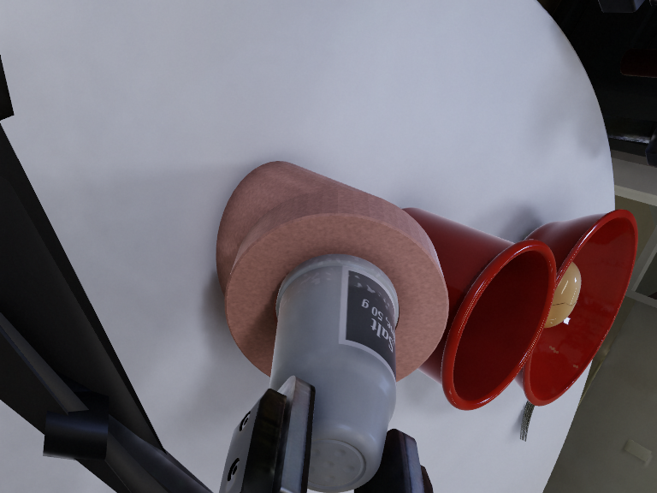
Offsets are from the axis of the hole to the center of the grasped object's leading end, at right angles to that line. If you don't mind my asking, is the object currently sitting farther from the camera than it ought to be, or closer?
closer
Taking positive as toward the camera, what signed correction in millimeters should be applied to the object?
-6.1 mm
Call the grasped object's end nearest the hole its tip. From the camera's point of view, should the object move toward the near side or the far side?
Toward the far side.
